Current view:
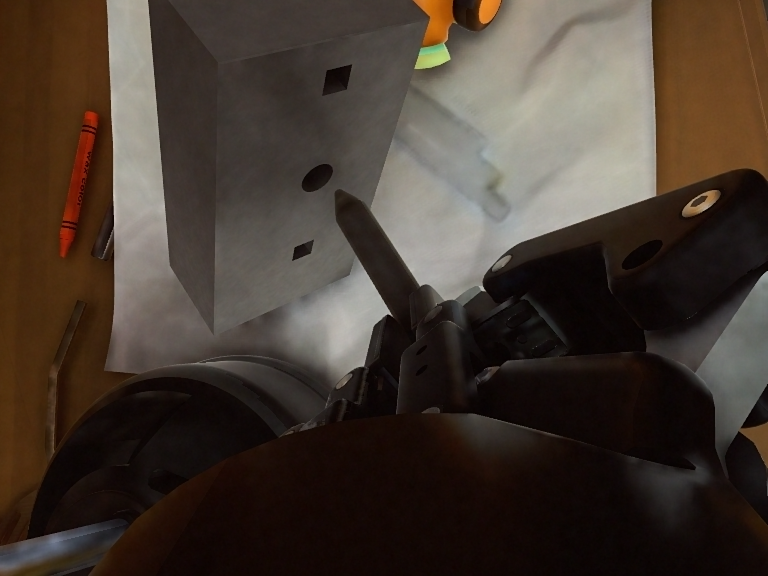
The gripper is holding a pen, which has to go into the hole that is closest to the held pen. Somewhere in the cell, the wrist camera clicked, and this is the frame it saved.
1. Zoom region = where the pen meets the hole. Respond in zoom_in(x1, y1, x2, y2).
zoom_in(270, 100, 460, 290)
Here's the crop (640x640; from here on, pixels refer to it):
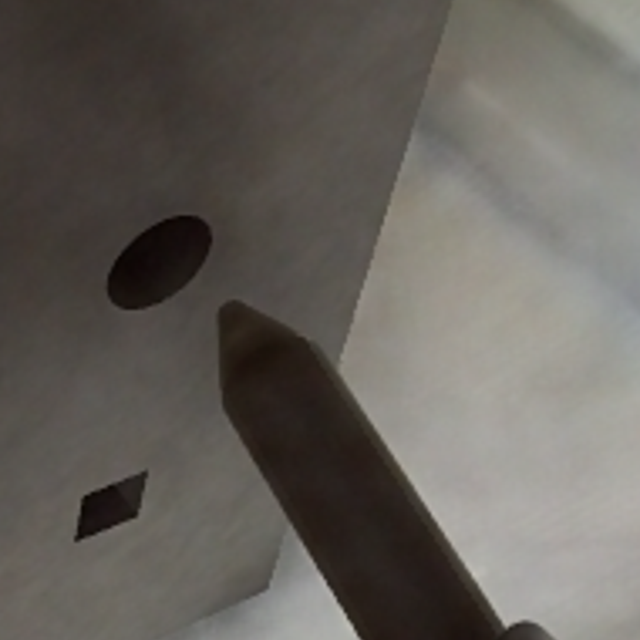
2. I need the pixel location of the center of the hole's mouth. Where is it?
[159, 263]
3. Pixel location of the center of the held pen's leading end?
[229, 309]
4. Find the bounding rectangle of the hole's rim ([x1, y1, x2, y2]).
[106, 215, 212, 310]
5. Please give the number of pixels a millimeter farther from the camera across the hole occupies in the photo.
5.2
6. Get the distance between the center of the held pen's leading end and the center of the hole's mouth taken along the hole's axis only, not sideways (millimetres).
8.5 mm
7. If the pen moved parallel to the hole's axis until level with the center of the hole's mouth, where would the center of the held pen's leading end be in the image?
[185, 255]
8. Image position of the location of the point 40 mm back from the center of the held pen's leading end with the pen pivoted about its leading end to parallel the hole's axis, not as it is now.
[450, 582]
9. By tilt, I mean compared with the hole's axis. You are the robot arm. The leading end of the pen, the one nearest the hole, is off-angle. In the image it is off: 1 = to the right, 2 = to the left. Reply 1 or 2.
1
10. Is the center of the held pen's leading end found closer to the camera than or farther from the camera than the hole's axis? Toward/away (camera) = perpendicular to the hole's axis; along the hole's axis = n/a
Farther
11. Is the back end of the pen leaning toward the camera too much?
Yes
